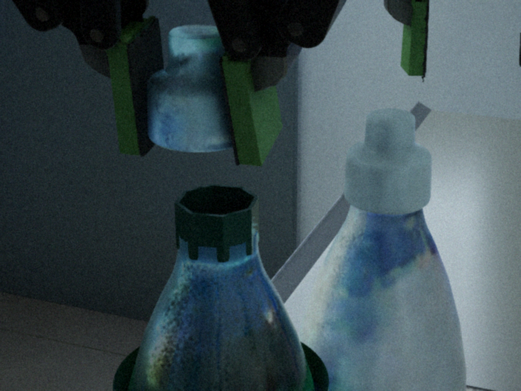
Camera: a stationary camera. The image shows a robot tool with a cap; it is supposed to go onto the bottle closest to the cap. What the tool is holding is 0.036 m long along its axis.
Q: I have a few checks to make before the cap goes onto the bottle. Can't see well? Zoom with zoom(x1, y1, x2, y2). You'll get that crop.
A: zoom(100, 0, 380, 280)
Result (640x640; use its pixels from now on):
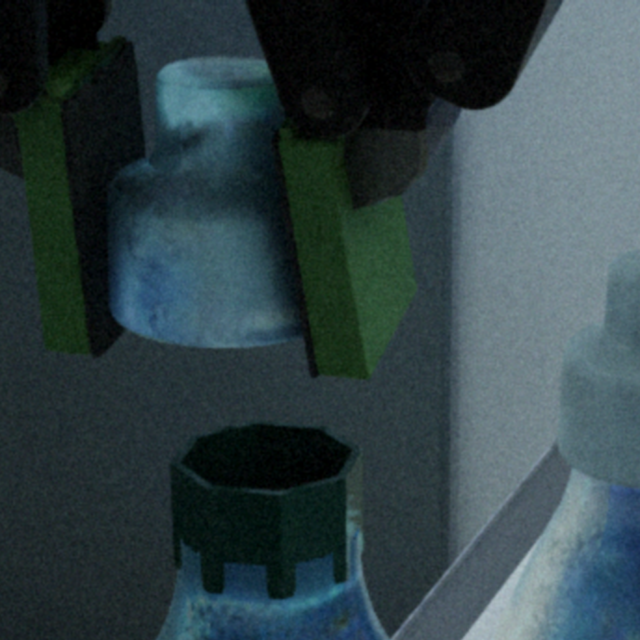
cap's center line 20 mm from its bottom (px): [226, 178]
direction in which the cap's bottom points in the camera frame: [0.00, 0.93, 0.37]
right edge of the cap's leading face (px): [349, 309]
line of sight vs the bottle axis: 67°
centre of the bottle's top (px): [267, 456]
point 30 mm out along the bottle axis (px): [262, 268]
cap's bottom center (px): [230, 311]
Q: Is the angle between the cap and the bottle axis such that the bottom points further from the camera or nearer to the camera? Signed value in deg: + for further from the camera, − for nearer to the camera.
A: -1
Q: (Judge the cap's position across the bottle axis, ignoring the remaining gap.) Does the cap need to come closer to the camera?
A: No.
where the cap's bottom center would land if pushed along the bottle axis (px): [234, 471]
